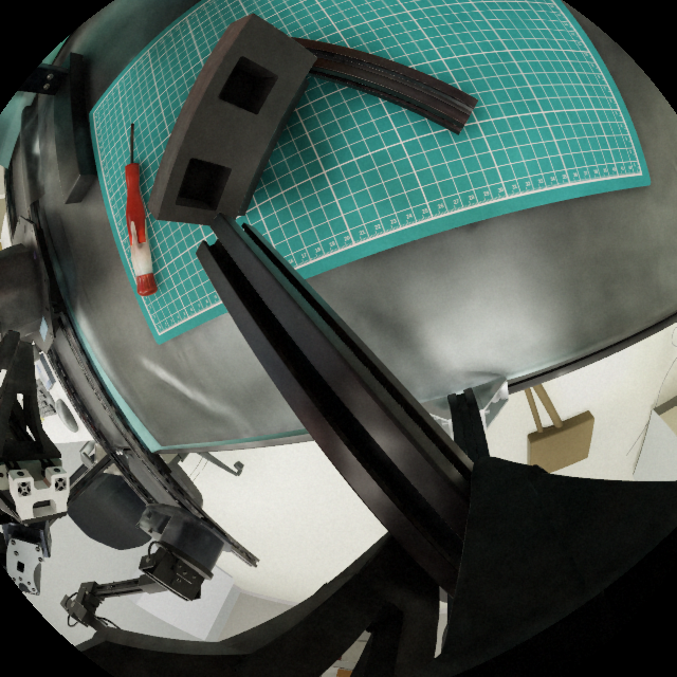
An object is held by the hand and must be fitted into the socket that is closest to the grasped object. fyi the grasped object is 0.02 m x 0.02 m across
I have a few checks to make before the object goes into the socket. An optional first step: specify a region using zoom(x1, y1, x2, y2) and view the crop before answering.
zoom(140, 100, 410, 370)
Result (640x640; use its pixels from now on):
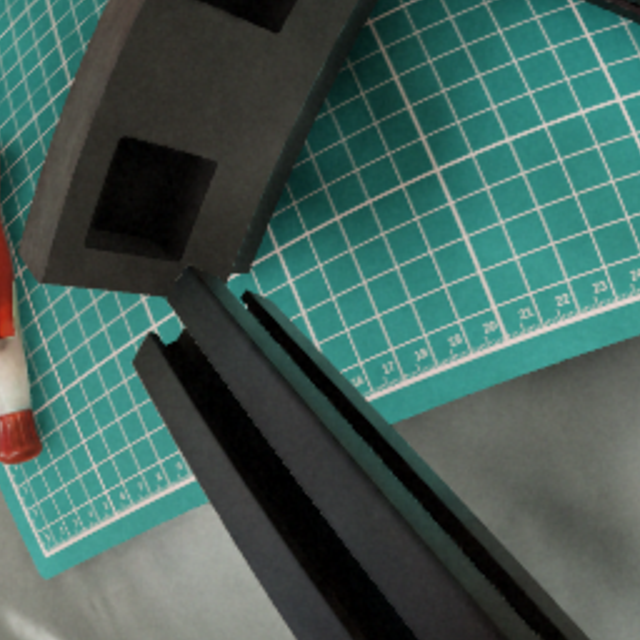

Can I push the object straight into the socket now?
No. Tilt the object's back end 6° right, pivoting on its leading end. Roll it 10° counterclockwise, as seen from its back end. Shift the object 5.6 mm right and 16.3 mm toward the top of the picture. Then guide it straight in.

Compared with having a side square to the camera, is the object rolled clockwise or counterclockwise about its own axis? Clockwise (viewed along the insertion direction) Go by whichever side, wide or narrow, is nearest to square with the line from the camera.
counterclockwise

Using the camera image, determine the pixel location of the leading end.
[203, 332]

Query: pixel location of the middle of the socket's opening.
[151, 202]

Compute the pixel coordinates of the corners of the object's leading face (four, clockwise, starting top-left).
[186, 263], [275, 302], [219, 391], [129, 366]

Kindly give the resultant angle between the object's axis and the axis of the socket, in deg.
6
